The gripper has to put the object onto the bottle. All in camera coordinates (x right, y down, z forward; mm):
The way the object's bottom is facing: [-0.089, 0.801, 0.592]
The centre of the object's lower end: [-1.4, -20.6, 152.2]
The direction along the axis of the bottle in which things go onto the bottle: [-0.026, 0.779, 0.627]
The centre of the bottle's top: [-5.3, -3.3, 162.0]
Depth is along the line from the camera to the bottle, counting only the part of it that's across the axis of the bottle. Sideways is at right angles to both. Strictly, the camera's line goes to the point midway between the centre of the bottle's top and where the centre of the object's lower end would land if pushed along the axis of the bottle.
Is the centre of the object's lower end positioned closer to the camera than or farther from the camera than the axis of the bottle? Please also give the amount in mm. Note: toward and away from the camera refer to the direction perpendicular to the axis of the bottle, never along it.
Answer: Farther, 3 mm
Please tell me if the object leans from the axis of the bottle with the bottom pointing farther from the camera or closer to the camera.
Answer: Closer
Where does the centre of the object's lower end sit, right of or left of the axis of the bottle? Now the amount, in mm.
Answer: Right, 3 mm
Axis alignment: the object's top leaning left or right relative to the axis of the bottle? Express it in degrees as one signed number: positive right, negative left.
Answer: 4
